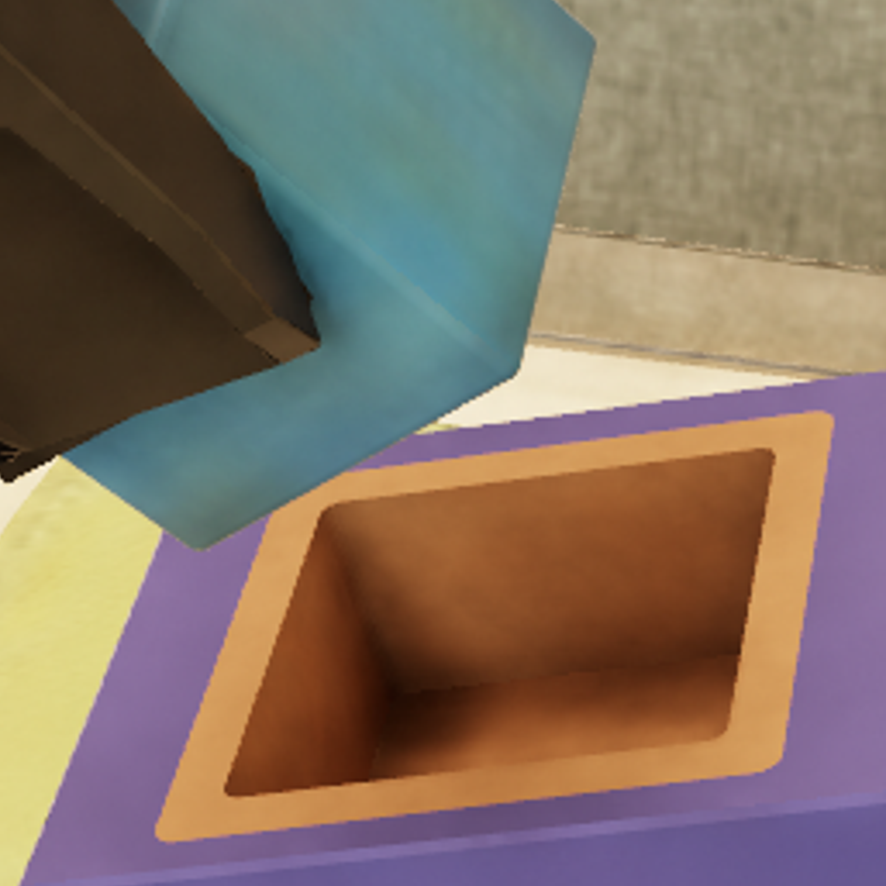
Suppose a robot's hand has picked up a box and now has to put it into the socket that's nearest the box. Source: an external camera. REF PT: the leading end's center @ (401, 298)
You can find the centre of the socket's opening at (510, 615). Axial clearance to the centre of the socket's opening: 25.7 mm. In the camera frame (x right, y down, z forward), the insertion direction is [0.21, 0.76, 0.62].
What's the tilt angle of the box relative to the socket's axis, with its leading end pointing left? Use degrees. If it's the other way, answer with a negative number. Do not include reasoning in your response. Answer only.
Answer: -30

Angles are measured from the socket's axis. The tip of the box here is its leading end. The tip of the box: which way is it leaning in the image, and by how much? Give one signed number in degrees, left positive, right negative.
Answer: -30°

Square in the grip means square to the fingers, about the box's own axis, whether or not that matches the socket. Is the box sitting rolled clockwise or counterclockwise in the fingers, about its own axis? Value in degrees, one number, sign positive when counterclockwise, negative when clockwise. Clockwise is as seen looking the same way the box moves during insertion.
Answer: -8

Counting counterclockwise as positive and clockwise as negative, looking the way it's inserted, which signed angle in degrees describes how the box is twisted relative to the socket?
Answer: -9°

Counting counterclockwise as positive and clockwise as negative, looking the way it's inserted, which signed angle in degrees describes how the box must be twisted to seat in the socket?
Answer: 9°

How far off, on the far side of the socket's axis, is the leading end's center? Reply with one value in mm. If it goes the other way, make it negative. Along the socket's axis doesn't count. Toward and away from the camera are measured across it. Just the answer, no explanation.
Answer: -0.5

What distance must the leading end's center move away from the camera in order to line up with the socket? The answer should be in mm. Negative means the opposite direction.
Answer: 0.5
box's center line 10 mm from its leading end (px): (284, 203)
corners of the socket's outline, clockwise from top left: (323, 504), (779, 444), (725, 741), (220, 799)
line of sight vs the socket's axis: 57°
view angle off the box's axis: 66°
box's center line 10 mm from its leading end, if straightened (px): (355, 160)
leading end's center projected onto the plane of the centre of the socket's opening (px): (509, 619)
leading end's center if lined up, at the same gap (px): (402, 294)
